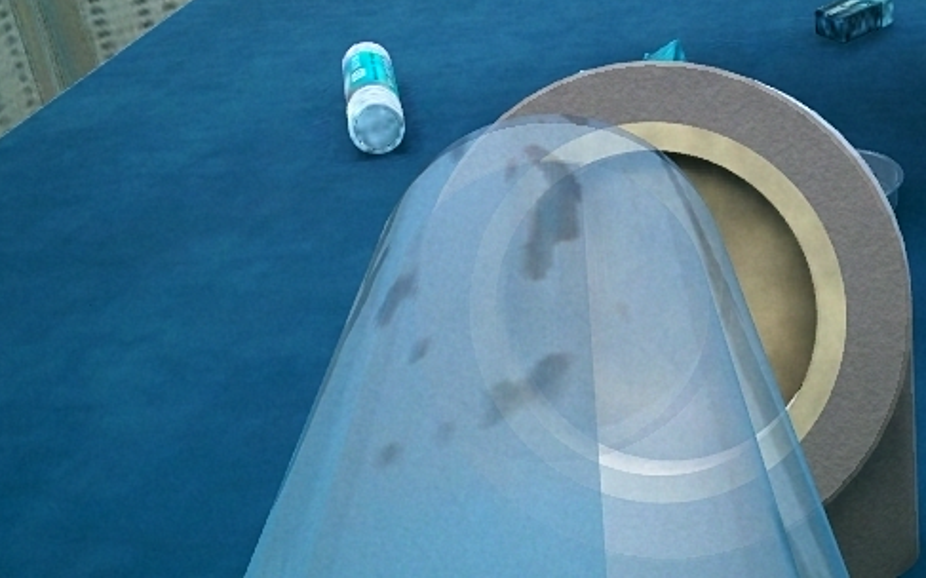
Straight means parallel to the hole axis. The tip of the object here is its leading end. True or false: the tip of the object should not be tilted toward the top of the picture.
True

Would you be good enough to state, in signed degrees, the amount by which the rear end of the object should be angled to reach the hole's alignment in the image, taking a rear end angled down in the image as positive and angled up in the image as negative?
-14°

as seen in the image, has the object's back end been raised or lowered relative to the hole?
it's been lowered.

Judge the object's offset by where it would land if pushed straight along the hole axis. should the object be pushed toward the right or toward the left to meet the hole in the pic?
toward the right

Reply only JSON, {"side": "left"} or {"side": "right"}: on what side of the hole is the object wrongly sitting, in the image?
{"side": "left"}

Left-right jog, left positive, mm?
-13.4 mm

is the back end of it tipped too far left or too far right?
right

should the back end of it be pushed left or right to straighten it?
left

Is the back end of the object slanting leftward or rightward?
It slants rightward.

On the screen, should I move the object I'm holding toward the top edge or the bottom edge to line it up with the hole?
bottom

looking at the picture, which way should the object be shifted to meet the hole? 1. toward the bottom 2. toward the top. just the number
1
